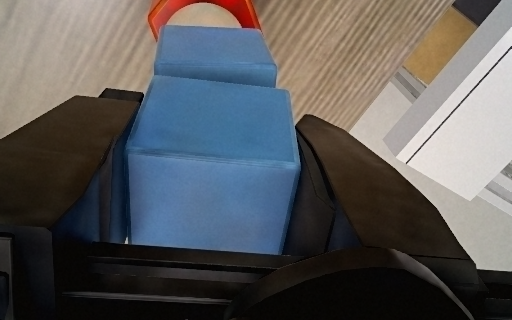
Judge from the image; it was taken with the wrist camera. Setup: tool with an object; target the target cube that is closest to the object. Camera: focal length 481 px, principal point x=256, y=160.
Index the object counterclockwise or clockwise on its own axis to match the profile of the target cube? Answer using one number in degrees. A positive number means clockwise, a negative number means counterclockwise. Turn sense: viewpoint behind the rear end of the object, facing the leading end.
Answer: -3
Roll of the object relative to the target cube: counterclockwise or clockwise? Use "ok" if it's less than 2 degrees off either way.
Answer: Clockwise
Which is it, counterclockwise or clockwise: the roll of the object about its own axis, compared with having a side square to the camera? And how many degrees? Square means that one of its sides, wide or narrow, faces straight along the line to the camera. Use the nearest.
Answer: 0 degrees
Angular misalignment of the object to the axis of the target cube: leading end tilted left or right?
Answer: Right
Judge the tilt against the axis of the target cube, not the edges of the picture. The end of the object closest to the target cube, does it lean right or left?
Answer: It leans right.
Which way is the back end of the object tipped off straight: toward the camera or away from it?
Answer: The back end is tipped away from the camera.
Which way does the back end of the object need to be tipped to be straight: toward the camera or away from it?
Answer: The back end needs to be tipped toward the camera.
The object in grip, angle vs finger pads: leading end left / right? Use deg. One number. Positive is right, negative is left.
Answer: 2
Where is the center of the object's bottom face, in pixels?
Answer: x=216, y=139
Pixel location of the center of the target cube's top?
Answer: x=214, y=121
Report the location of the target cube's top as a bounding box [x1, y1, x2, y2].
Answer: [152, 60, 279, 172]
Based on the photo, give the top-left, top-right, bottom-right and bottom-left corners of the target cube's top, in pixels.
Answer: x=152, y=60, x=279, y=64, x=267, y=172, x=155, y=172
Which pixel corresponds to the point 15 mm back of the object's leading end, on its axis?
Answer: x=212, y=178
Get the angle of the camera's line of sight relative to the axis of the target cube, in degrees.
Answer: 27 degrees
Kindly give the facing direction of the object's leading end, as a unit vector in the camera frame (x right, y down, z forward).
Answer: [-0.01, -0.57, 0.82]
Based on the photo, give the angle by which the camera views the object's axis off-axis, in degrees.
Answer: 33 degrees
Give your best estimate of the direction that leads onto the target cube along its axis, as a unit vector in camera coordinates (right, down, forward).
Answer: [-0.12, -0.52, 0.85]
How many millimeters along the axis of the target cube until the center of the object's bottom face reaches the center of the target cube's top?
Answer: 6 mm
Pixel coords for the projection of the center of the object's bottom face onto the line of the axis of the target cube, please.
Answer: x=216, y=132
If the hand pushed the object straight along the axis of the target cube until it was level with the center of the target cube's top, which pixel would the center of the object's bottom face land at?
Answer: x=214, y=127
